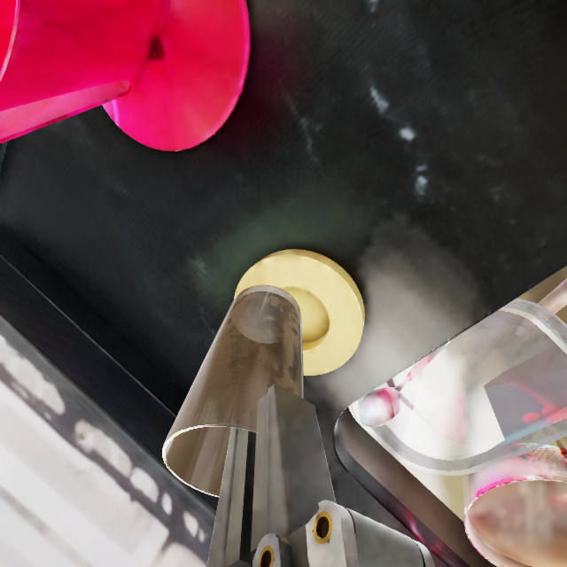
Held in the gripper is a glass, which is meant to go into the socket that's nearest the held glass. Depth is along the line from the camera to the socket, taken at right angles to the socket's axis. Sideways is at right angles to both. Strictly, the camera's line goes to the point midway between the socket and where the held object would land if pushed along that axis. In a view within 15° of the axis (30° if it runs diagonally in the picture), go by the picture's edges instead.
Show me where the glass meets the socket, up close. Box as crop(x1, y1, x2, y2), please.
crop(100, 200, 340, 440)
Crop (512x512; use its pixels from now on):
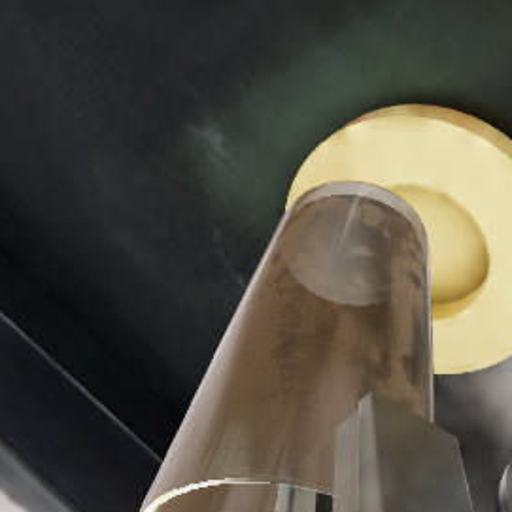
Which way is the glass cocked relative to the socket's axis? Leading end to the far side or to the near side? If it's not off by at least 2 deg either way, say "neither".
near side
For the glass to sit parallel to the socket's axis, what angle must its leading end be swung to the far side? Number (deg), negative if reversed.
+3
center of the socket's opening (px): [413, 254]
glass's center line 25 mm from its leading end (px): [344, 289]
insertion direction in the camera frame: [0.31, -0.36, 0.88]
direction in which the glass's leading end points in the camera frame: [0.09, -0.55, 0.83]
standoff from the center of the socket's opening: 8.6 mm
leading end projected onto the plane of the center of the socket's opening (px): [363, 229]
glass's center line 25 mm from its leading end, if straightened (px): [325, 274]
